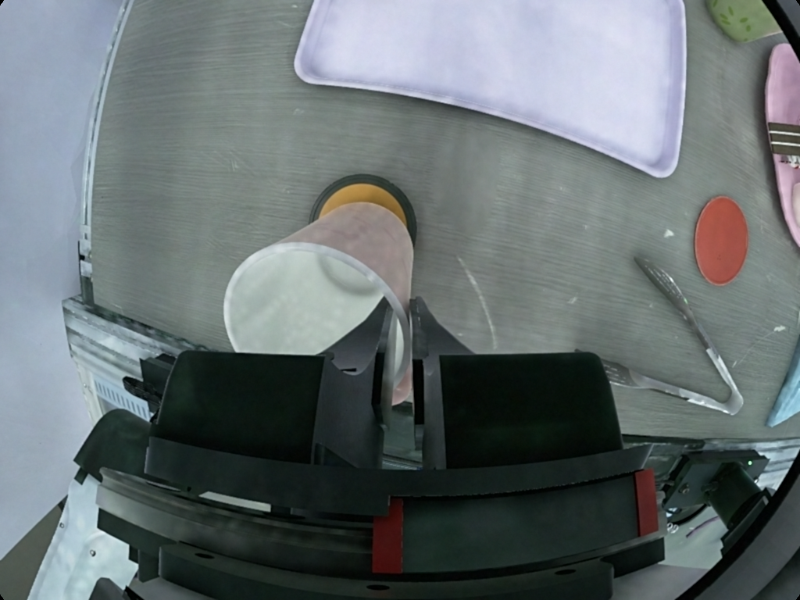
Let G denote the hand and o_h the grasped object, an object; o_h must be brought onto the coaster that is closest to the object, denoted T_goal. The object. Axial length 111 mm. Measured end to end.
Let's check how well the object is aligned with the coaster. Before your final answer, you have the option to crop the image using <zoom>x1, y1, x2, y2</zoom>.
<zoom>260, 130, 530, 400</zoom>
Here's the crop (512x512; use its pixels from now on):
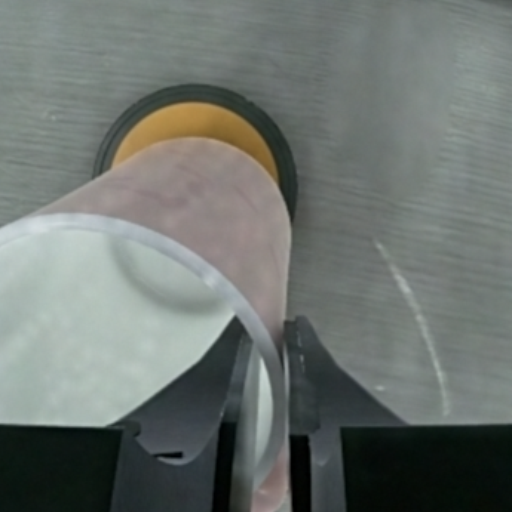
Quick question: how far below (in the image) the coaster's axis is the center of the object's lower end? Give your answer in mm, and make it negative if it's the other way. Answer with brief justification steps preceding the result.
Leading end at (197, 225), coaster at (191, 189)
Gap along the axis ≈ 17.2 mm
Pushed straight on, it lands at (206, 220)
Its miss has a component of 31.2 px down in the image
Scale that way ≈ 2.53 px/mm
Offset = 31.2 / 2.53 = 12.3 mm
=> 12.3
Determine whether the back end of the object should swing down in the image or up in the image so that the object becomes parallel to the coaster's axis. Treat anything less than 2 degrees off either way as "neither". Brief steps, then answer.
Leading end at (197, 225)
50 mm back along its center line: (162, 282)
If it were straight, that would be at (160, 246)
The difference has a component of 37.3 px down in the image
At about 3.34 px/mm, that's 37.3 / 3.34 = 11.2 mm
Its back end leans asin(11.2 / 50) = 13° that way, so its leading end points up in the image
=> up
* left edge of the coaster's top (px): (90, 191)
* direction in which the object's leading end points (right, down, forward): [0.11, -0.47, 0.87]
